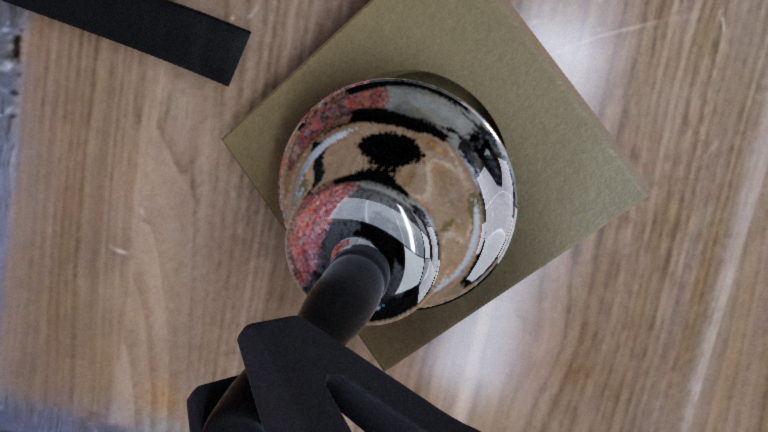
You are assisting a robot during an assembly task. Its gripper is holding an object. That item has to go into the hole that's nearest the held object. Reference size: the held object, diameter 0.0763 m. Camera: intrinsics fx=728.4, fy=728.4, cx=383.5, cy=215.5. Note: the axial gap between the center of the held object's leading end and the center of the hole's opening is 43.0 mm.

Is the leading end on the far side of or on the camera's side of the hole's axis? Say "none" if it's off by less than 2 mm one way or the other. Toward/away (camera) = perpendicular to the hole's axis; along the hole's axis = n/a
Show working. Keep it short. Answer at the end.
Leading end at (395, 198), hole at (405, 176)
Gap along the axis ≈ 43.0 mm
Pushed straight in, it lands at (434, 184)
Its miss has a component of 24.5 px towards the camera
Scale that way ≈ 2.55 px/mm
Offset = 24.5 / 2.55 = 9.6 mm
Answer: camera's side
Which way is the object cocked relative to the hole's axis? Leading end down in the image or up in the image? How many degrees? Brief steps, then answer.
Leading end at (395, 198)
50 mm back along its center line: (357, 261)
If it were straight, that would be at (329, 223)
The difference has a component of 44.8 px down in the image
At about 3.97 px/mm, that's 44.8 / 3.97 = 11.3 mm
Its back end leans asin(11.3 / 50) = 13° that way, so its leading end points up in the image
Answer: 13° up
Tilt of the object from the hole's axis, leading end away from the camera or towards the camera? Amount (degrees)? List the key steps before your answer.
Leading end at (395, 198)
50 mm back along its center line: (357, 261)
If it were straight, that would be at (329, 223)
The difference has a component of 12.0 px towards the camera
At about 3.59 px/mm, that's 12.0 / 3.59 = 3.3 mm
Its back end leans asin(3.3 / 50) = 4° that way, so its leading end points away from the camera
Answer: 4° away
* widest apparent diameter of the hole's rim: 209 px
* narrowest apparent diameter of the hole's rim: 196 px
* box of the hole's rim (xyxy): [311, 70, 509, 278]
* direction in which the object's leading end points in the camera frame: [0.21, -0.34, 0.92]
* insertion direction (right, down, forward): [0.35, -0.15, 0.93]
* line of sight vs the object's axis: 22°
